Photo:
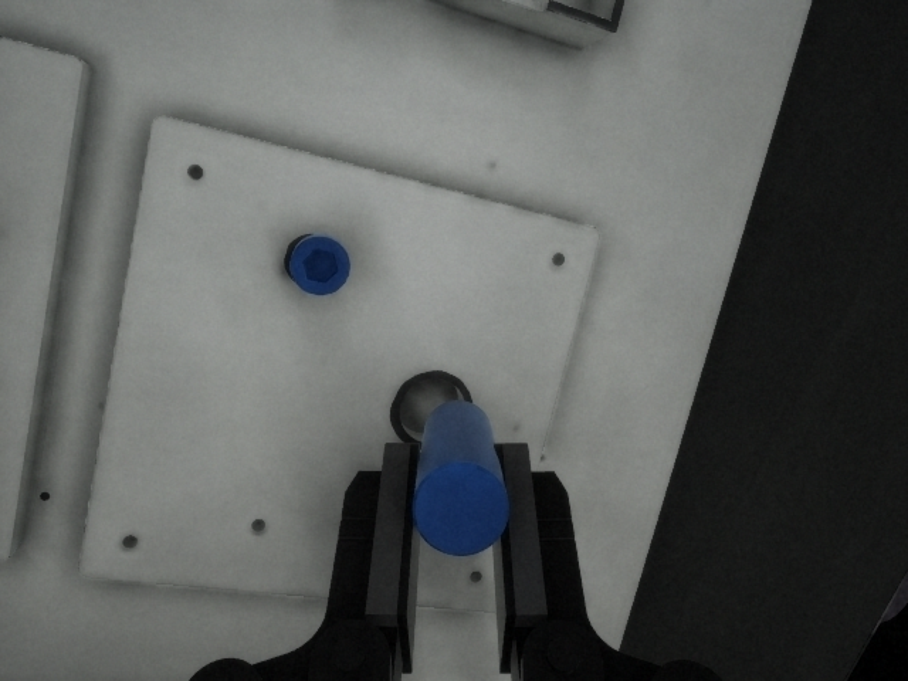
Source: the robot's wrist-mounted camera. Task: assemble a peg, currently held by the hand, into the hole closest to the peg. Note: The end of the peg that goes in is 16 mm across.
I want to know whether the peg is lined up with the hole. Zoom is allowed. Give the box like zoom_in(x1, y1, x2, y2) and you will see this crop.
zoom_in(330, 280, 600, 550)
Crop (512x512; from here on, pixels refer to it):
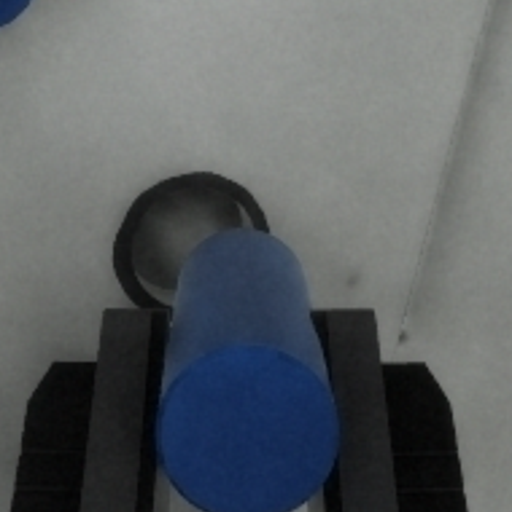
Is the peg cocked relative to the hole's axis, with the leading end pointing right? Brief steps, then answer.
Leading end at x=242, y=290
50 mm back along its center line: x=244, y=434
If it were straight, that would be at x=379, y=473
The difference has a component of 131.5 px left
At about 11.03 px/mm, that's 131.5 / 11.03 = 11.9 mm
Its rear end leans asin(11.9 / 50) = 14° that way, so its leading end points right
Answer: Yes
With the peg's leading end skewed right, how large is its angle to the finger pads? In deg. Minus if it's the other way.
0
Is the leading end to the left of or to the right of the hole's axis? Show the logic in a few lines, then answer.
Leading end at x=242, y=290, hole at x=194, y=248
Gap along the axis ≈ 18.9 mm
Pushed straight in, it lands at x=208, y=245
Its miss has a component of 14.5 px right
Scale that way ≈ 7.16 px/mm
Offset = 14.5 / 7.16 = 2.0 mm
Answer: Right
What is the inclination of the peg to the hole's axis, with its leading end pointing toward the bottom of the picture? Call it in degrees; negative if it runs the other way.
5
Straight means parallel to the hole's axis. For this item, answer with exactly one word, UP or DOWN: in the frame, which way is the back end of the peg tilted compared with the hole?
UP
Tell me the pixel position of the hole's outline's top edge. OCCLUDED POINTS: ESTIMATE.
x=194, y=186
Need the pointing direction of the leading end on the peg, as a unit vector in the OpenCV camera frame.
[0.00, -0.12, 0.99]
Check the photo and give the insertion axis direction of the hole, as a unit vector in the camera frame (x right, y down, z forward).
[-0.24, -0.20, 0.95]
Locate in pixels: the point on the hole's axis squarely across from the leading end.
x=226, y=293
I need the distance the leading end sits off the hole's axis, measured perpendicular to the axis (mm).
2.0
